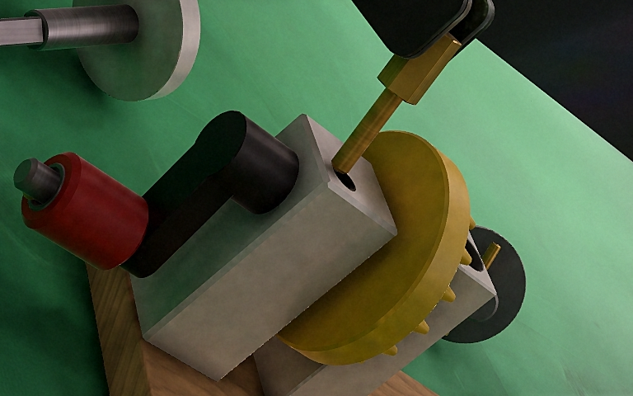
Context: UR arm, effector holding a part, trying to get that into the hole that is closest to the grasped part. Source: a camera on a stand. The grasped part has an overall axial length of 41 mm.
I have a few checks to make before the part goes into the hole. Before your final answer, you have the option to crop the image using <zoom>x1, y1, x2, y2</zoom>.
<zoom>290, 40, 460, 210</zoom>
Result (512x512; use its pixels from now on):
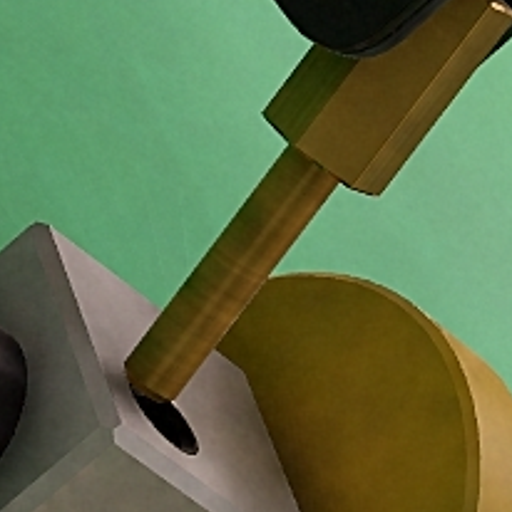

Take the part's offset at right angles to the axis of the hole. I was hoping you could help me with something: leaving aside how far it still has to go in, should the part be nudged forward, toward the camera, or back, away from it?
back

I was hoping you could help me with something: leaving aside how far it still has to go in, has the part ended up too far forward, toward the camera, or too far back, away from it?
forward

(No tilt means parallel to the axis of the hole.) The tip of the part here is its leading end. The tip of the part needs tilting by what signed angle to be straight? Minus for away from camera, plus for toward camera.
-6°

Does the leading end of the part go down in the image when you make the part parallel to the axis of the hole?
no

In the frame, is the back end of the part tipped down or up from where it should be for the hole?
up

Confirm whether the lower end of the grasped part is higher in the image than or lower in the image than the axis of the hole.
higher

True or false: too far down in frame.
False
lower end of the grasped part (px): x=143, y=389
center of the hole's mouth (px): x=164, y=415
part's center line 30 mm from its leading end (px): x=373, y=85

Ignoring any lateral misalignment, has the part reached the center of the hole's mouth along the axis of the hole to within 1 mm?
yes
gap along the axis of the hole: 0.9 mm
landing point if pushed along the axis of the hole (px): x=135, y=396
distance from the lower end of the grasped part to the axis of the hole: 3.6 mm
